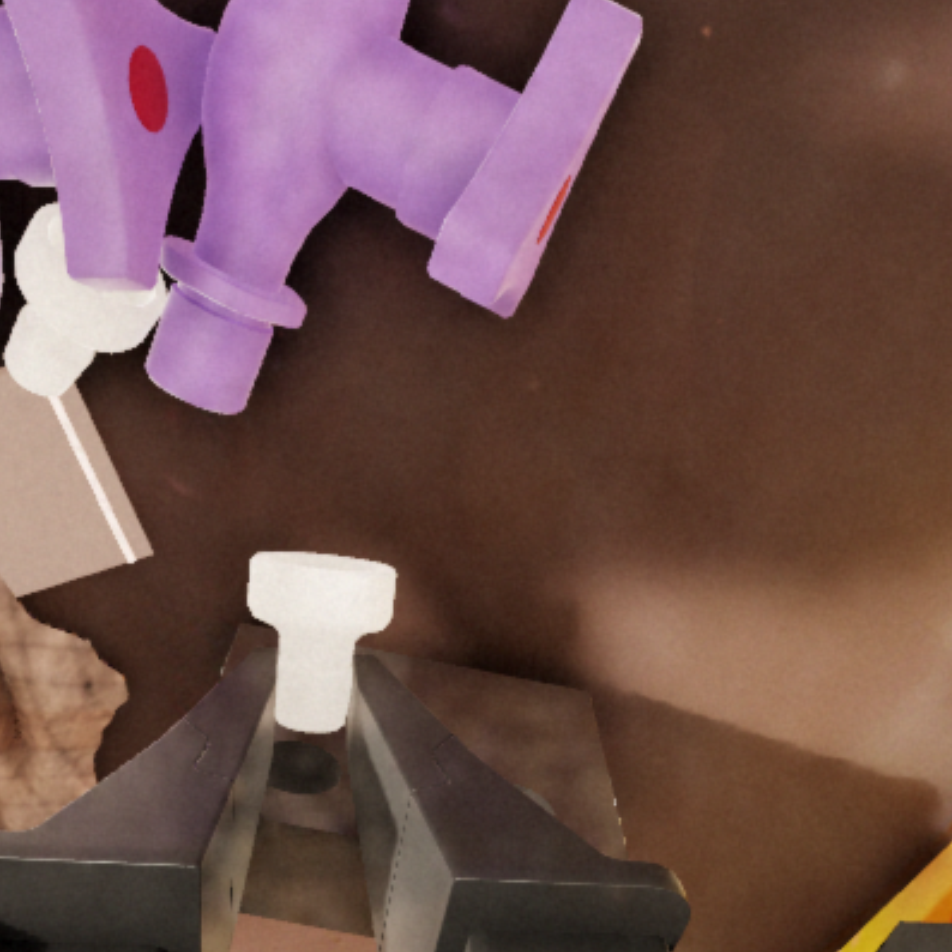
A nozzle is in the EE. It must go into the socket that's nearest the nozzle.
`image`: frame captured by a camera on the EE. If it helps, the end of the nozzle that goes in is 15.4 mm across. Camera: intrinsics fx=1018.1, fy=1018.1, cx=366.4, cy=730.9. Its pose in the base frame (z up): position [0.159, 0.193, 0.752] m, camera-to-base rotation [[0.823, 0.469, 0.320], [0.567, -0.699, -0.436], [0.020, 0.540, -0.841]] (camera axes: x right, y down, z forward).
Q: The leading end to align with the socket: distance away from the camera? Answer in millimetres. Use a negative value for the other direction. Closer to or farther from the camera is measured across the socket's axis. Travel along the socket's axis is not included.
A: -0.1
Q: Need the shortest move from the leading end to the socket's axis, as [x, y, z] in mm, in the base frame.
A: [-0.8, -0.4, 0.1]
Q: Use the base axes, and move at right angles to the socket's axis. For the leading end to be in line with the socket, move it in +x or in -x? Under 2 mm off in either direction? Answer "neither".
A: neither
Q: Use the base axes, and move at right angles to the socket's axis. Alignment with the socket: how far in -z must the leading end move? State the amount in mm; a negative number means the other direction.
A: -0.1
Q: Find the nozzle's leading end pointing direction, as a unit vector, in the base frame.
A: [0.45, -0.85, 0.29]
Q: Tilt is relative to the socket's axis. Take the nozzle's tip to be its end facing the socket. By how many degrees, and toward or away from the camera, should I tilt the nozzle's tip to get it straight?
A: 17 degrees, away from the camera.
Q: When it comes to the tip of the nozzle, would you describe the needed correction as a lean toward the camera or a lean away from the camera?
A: Away
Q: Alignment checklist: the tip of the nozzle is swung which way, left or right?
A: right
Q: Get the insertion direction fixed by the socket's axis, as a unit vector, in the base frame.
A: [0.41, -0.91, 0.00]
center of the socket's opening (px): (296, 766)
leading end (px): (309, 723)
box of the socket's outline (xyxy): [250, 740, 342, 794]
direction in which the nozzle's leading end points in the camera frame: [-0.10, 0.96, 0.27]
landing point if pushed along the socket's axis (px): (301, 767)
